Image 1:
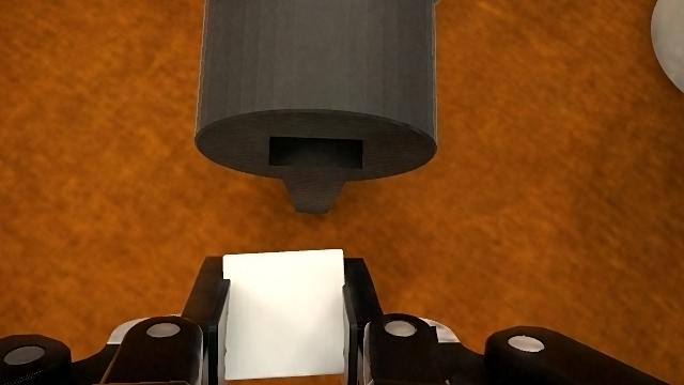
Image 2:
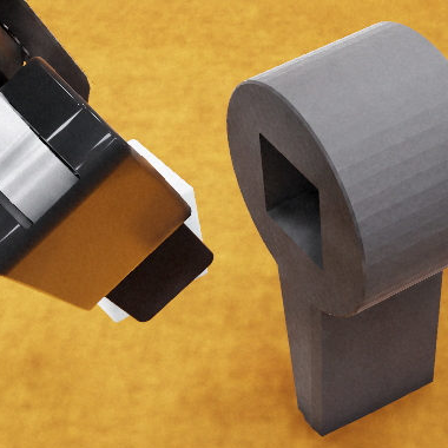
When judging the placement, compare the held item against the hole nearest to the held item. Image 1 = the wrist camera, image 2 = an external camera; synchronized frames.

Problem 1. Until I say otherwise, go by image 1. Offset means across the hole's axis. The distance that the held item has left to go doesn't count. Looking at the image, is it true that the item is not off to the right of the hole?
Yes
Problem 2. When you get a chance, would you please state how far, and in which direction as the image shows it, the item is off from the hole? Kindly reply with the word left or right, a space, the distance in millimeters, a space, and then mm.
left 5.9 mm
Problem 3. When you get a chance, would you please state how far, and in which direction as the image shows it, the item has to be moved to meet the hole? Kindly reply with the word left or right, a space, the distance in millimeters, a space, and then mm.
right 5.9 mm
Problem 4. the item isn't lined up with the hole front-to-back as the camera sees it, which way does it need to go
back, away from the camera
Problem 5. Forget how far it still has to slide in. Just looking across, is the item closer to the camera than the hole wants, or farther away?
closer
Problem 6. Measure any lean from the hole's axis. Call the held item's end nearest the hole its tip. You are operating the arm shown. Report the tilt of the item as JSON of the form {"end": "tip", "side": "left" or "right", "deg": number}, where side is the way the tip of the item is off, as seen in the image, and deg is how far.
{"end": "tip", "side": "left", "deg": 4}
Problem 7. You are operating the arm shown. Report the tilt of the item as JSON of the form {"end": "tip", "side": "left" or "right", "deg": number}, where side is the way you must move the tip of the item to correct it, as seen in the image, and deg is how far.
{"end": "tip", "side": "right", "deg": 4}
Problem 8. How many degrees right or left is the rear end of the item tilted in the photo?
4° right.
